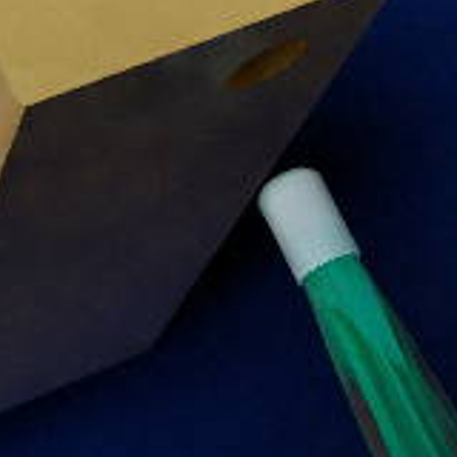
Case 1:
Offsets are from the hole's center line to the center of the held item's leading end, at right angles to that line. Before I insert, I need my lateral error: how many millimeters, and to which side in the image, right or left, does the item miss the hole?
3.0 mm, left

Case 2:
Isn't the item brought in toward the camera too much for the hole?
No

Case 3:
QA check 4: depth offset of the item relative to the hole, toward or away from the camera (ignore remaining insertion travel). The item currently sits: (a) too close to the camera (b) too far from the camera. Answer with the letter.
b

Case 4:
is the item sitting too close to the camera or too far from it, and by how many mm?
too far from the camera, 9.6 mm
